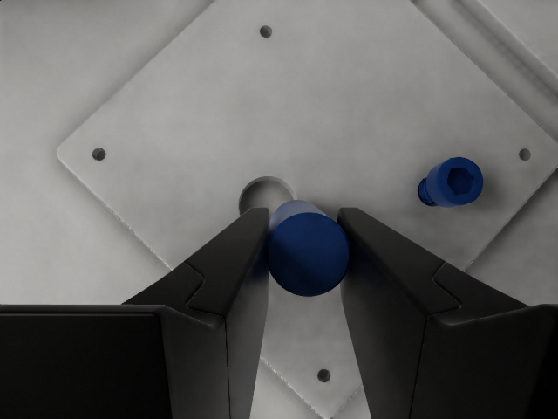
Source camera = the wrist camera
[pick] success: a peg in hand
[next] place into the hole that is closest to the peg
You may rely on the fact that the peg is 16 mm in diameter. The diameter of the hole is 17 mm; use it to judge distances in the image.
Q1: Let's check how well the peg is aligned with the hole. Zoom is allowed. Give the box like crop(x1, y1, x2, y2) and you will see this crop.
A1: crop(190, 140, 410, 360)
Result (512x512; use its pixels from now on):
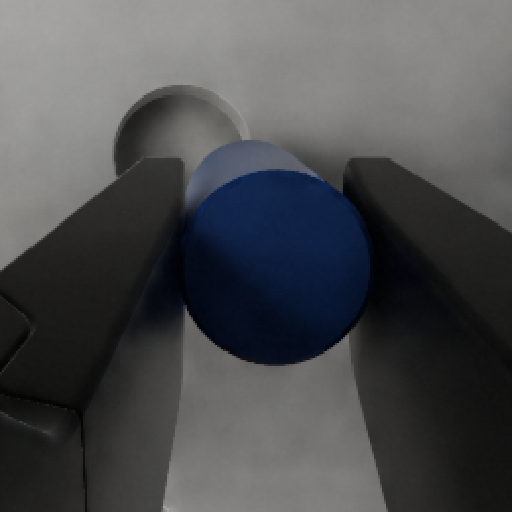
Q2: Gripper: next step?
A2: Swing the peg's top 4 degrees right and 9 degrees up in the image, pivoting on its lower end. Shift the peg 0.0080 m left and 0.0067 m up in the image. Then slide it straight in.
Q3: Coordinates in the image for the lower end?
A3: [249, 205]
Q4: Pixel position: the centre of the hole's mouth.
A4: [182, 153]
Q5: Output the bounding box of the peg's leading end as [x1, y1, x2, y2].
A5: [184, 139, 314, 269]
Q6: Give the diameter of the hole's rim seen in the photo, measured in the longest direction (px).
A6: 138 px
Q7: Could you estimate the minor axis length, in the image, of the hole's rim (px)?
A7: 135 px
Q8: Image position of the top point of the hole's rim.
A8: [182, 85]
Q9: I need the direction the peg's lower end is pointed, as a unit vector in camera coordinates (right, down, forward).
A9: [-0.01, -0.07, 1.00]
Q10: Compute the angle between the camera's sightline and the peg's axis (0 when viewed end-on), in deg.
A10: 6 degrees
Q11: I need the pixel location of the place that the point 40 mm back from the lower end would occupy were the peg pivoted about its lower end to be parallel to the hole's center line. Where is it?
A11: [299, 178]
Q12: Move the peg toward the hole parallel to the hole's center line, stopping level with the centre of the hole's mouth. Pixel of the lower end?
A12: [246, 206]
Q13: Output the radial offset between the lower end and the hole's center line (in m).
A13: 0.0104 m
